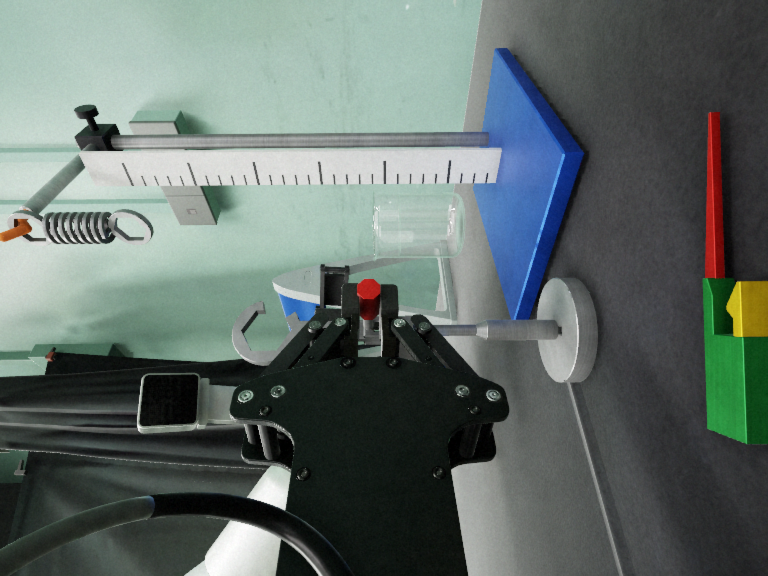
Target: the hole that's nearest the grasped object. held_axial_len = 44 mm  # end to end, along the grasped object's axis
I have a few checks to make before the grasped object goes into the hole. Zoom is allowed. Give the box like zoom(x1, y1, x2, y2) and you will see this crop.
zoom(310, 270, 410, 370)
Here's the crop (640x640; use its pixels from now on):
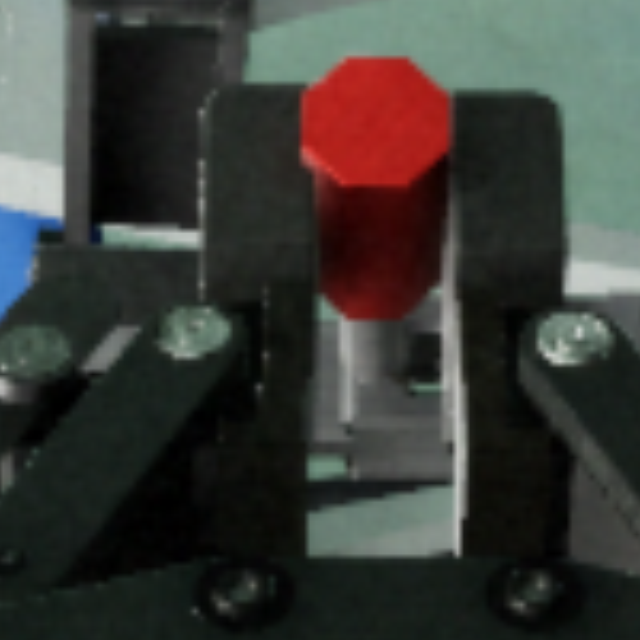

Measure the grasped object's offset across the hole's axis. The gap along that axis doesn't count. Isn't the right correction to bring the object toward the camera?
No

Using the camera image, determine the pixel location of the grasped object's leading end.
(372, 372)

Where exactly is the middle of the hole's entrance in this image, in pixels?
(428, 357)

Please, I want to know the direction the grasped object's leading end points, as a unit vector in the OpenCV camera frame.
[-0.04, 0.47, 0.88]

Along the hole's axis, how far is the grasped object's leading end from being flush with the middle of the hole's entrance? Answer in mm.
1 mm

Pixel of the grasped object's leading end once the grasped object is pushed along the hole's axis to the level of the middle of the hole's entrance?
(372, 378)

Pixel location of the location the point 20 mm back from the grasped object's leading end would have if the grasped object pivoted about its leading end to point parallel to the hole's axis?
(370, 269)
